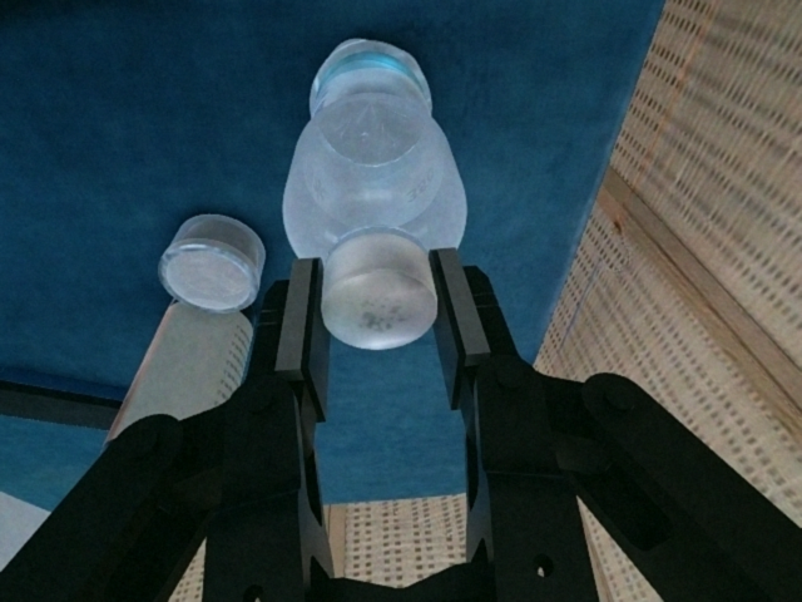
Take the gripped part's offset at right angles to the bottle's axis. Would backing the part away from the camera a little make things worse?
No
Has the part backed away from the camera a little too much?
No
